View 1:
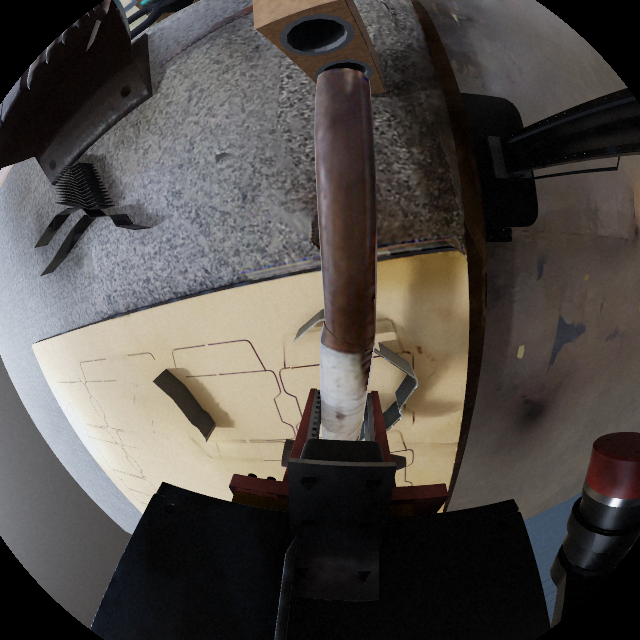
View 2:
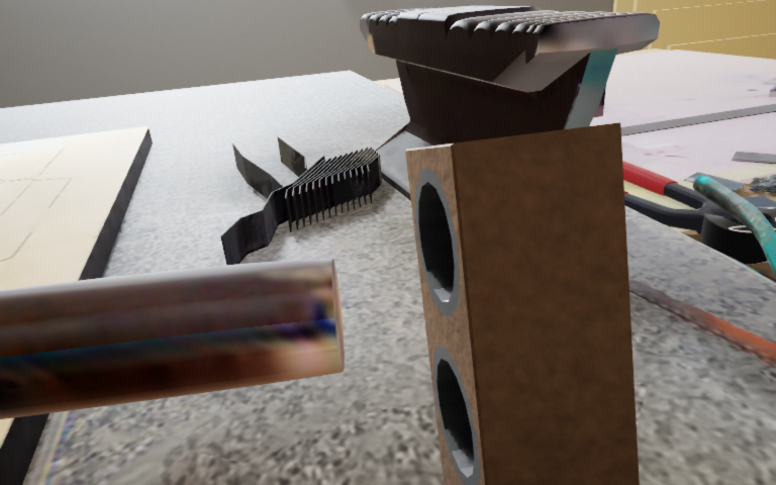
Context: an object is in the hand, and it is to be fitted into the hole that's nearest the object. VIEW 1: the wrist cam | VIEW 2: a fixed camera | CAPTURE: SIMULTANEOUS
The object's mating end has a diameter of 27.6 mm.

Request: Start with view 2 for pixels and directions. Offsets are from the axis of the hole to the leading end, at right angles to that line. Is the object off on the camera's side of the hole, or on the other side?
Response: the camera's side
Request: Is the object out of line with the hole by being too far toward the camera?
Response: Yes
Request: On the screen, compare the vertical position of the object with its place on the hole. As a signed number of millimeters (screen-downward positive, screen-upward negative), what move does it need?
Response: -12.9 mm
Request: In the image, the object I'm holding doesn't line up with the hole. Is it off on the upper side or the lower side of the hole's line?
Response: lower
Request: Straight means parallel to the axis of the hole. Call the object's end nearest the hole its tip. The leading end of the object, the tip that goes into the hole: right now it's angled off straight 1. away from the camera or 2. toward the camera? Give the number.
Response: 2
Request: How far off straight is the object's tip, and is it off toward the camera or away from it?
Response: 6°, toward the camera
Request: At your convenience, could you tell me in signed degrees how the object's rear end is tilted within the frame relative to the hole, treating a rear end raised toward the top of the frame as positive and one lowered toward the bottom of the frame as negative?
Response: +3°
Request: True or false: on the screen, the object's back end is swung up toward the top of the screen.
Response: True
